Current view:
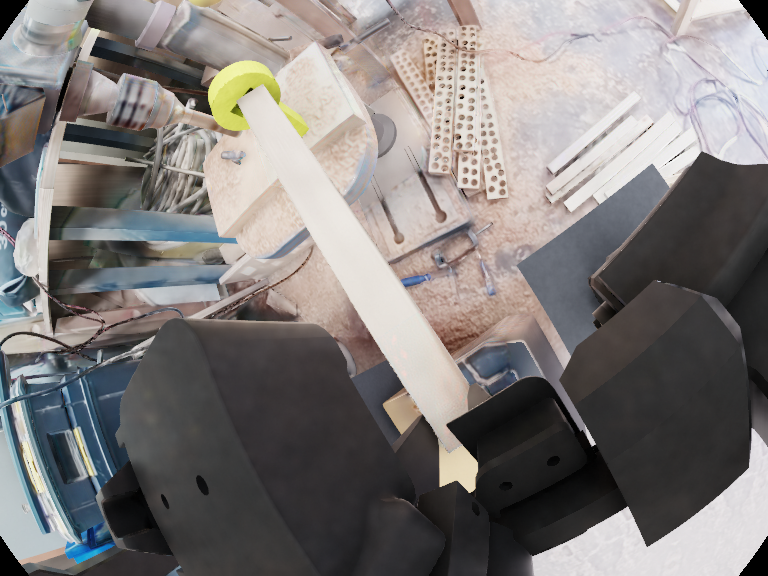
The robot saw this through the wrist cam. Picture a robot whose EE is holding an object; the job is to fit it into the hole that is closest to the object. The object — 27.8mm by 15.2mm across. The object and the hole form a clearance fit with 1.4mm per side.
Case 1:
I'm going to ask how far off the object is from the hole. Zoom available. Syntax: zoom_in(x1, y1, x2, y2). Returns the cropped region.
zoom_in(190, 50, 340, 200)
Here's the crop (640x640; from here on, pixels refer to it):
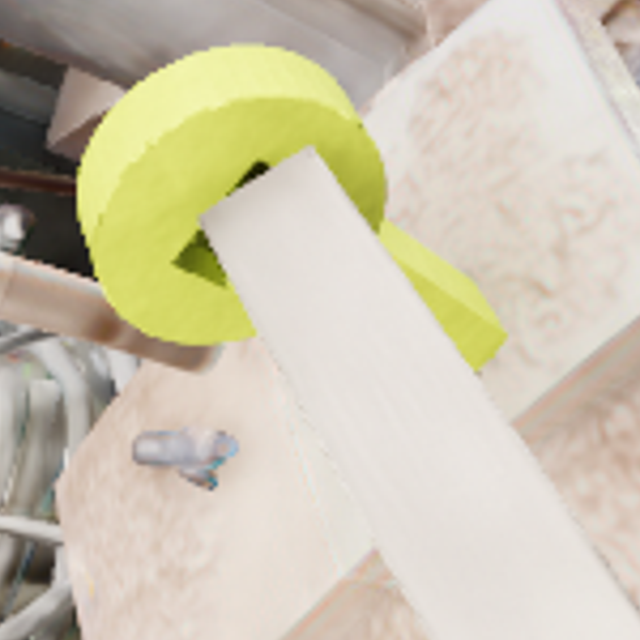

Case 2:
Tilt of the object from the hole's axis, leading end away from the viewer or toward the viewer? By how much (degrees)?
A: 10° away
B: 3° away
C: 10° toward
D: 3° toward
B

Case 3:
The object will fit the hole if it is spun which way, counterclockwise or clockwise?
counterclockwise

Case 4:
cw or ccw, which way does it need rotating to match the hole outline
ccw

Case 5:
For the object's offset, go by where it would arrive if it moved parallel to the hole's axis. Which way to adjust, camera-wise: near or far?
Far.

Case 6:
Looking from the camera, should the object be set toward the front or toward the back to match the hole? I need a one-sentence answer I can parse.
It should be set toward the back.

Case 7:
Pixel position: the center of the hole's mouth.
(243, 226)

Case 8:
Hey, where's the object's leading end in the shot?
(267, 203)

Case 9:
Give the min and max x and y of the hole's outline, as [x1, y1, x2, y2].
[170, 157, 317, 291]

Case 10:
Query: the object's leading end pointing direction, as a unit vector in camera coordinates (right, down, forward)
[-0.53, -0.81, 0.26]

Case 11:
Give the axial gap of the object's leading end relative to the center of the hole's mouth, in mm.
4.7

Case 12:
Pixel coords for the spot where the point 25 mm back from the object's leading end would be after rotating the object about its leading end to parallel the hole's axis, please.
(297, 265)

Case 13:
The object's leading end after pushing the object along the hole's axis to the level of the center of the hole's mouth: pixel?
(262, 192)
